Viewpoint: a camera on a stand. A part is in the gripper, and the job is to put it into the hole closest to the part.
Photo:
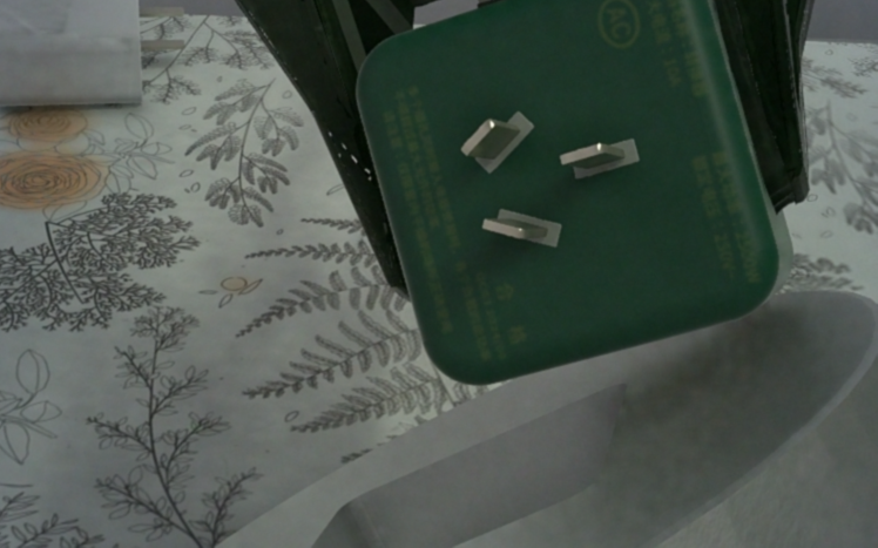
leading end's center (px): (632, 341)
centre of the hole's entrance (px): (453, 495)
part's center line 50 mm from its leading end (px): (553, 58)
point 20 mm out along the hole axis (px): (399, 388)
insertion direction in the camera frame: [0.45, 0.89, 0.09]
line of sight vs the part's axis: 88 degrees
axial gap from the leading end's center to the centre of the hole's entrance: 8.2 mm
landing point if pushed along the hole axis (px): (653, 384)

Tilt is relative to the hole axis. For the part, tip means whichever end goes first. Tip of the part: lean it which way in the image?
Right

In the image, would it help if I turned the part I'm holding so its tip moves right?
Yes

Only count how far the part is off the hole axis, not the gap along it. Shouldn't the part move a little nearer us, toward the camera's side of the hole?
Yes

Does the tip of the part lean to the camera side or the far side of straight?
It leans to the camera side, by 8°.

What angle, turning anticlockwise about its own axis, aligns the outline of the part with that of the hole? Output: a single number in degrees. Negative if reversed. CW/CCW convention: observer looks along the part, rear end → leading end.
0
